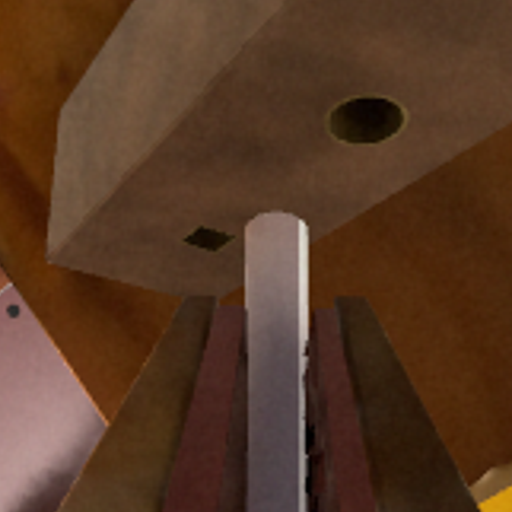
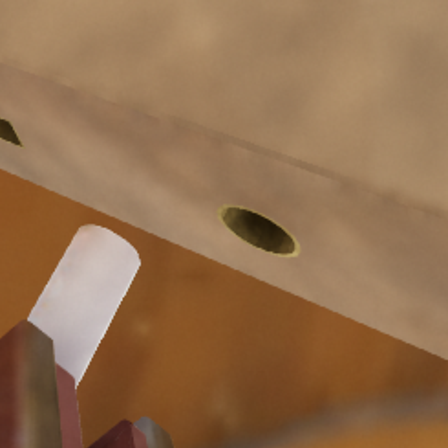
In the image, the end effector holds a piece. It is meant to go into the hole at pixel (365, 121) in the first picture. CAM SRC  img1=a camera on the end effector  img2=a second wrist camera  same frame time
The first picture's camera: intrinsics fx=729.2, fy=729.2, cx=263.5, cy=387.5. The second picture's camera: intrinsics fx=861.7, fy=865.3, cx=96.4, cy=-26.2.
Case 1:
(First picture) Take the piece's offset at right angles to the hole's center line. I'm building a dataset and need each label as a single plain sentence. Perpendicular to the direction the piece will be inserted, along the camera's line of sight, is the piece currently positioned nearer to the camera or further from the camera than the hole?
It is positioned further from the camera.

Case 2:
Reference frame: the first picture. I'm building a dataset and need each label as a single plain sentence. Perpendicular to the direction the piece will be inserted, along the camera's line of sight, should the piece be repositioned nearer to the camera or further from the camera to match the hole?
It should be repositioned nearer to the camera.

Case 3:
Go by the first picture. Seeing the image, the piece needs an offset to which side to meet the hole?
The right

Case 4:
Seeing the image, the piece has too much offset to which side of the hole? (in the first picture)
The left

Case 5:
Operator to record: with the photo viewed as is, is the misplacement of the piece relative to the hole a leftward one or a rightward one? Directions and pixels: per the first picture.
Leftward
